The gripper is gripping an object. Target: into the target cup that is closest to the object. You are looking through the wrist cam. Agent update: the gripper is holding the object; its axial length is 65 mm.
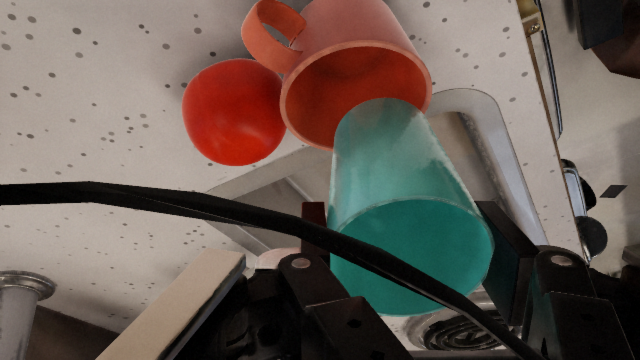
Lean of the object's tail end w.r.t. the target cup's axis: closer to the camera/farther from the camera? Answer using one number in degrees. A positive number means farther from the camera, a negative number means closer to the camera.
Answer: -17
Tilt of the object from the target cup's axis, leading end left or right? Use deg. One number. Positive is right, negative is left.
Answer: +1
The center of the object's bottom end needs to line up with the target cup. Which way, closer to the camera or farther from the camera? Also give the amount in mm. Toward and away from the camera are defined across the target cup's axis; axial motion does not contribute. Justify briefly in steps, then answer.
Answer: Leading end at [382, 139], target cup at [356, 104]
Gap along the axis ≈ 10.1 mm
Pushed straight in, it lands at [377, 119]
Its miss has a component of 19.9 px farther from the camera
Scale that way ≈ 1.76 px/mm
Offset = 19.9 / 1.76 = 11.3 mm
Answer: closer, 11.3 mm
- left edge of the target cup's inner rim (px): [287, 119]
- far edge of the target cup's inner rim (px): [366, 148]
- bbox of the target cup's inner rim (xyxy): [285, 47, 426, 149]
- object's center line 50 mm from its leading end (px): [400, 226]
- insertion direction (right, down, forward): [-0.09, -0.80, 0.59]
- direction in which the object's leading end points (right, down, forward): [-0.02, -0.60, 0.80]
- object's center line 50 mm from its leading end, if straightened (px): [406, 253]
